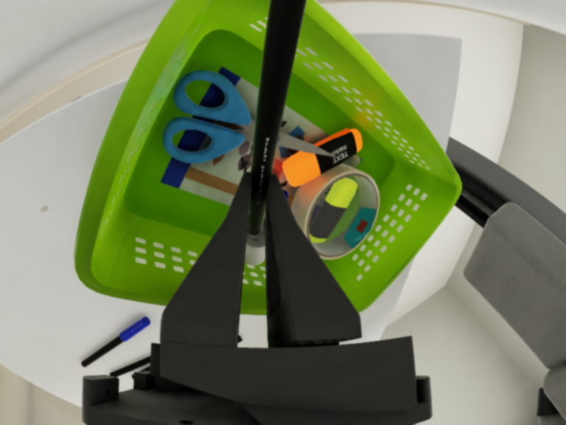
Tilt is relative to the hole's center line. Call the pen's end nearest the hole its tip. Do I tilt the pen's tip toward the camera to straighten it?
No.
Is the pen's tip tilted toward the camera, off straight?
Yes.
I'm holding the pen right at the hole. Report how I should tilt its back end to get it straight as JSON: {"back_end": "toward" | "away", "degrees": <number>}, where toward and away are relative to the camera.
{"back_end": "toward", "degrees": 5}
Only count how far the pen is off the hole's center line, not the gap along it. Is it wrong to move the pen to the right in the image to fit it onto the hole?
No
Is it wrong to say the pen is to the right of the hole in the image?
Yes
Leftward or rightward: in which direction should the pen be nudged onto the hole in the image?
Rightward
